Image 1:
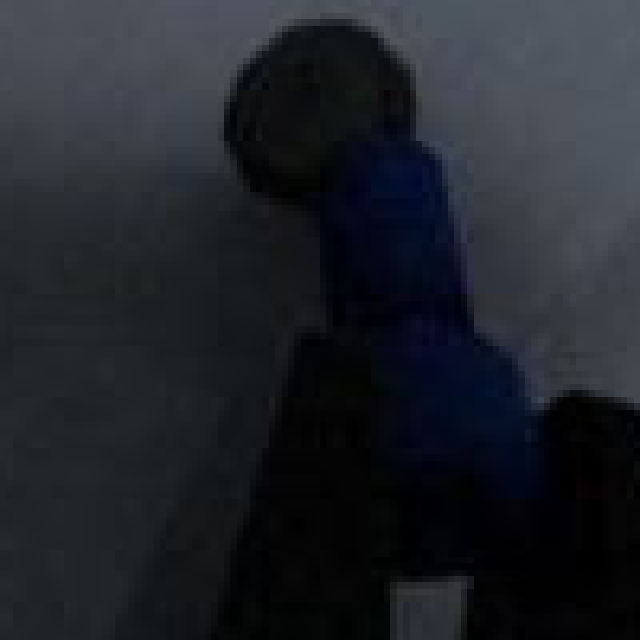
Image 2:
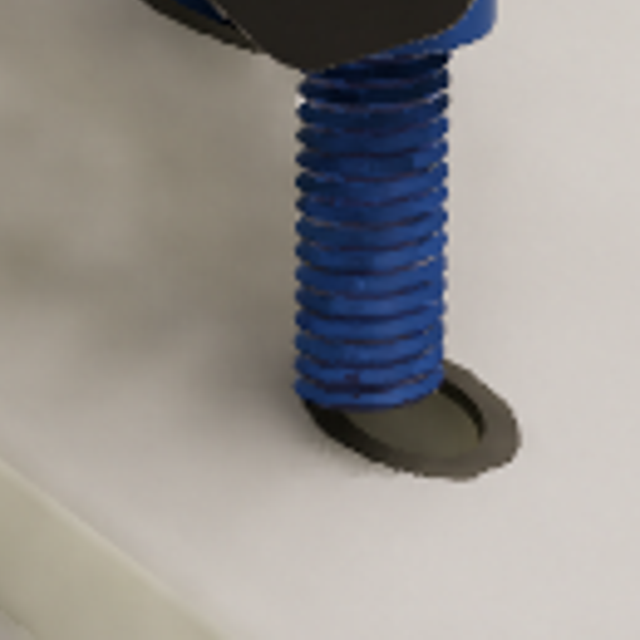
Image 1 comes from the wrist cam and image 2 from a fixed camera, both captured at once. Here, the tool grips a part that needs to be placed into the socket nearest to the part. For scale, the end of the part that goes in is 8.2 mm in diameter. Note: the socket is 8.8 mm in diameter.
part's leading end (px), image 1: [378, 179]
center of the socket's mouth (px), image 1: [321, 118]
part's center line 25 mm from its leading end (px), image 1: [422, 467]
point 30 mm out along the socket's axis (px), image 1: [510, 324]
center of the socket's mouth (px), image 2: [410, 407]
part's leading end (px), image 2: [368, 386]
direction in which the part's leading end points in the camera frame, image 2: [-0.03, 0.99, 0.16]
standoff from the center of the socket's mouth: 0.0026 m
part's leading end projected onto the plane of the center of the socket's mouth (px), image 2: [354, 425]
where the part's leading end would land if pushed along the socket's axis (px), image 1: [364, 164]
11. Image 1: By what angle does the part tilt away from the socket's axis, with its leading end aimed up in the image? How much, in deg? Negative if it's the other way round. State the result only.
15
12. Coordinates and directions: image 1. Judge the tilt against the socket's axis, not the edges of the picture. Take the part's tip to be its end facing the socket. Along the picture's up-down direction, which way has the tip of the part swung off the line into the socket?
Upward
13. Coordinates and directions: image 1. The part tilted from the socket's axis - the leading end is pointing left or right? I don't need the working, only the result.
right
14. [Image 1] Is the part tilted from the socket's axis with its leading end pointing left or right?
right
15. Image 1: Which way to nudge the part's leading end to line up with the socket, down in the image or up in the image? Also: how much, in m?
up, 0.0036 m
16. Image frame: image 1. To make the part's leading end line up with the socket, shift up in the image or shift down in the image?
up
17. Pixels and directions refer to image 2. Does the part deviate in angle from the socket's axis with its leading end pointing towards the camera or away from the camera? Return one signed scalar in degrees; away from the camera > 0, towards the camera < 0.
-9
